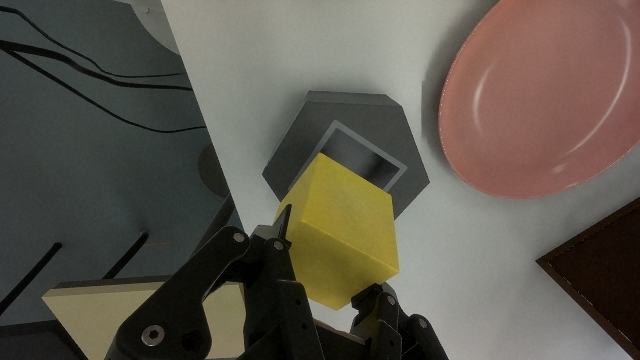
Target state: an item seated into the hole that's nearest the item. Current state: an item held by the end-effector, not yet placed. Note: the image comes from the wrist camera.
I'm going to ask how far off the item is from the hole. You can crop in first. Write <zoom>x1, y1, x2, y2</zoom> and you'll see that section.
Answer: <zoom>180, 0, 460, 280</zoom>
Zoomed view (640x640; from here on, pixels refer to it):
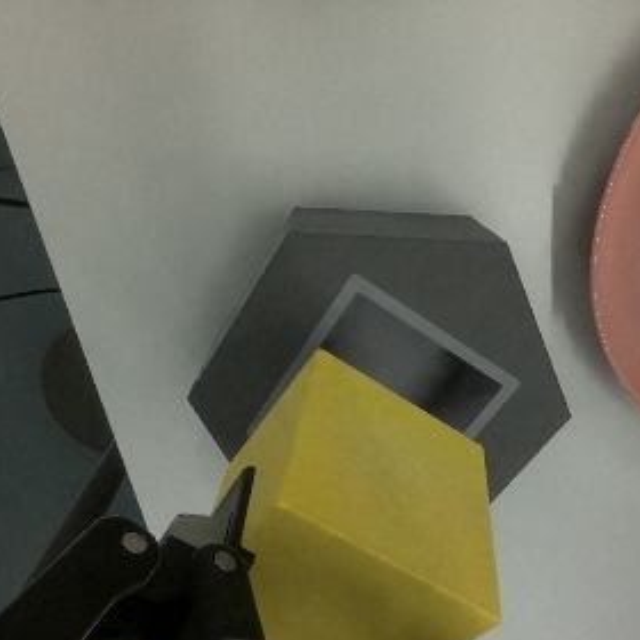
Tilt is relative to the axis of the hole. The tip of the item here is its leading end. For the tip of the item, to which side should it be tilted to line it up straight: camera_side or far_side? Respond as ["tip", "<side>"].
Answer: ["tip", "far_side"]
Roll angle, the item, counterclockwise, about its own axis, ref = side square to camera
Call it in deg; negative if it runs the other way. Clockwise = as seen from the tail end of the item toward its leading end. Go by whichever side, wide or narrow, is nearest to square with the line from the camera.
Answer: -27
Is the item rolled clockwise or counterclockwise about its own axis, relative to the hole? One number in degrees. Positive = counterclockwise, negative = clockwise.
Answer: 0
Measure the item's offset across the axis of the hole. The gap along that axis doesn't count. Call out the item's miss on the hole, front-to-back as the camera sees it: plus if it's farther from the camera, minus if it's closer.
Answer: -2.6 mm
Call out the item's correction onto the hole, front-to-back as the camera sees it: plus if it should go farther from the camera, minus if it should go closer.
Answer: +2.6 mm
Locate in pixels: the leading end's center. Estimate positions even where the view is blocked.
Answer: (349, 456)
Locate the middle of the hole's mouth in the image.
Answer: (380, 408)
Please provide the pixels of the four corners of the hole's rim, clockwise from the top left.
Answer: (357, 291), (503, 385), (399, 507), (261, 430)
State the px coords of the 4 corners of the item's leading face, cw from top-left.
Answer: (319, 345), (484, 445), (373, 543), (227, 465)
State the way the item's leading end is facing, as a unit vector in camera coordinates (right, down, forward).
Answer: [0.14, -0.61, 0.78]
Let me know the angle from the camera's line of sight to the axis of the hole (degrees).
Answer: 27°
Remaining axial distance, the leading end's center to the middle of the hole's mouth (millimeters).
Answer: 36.0 mm
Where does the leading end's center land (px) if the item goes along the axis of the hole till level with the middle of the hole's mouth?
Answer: (345, 407)
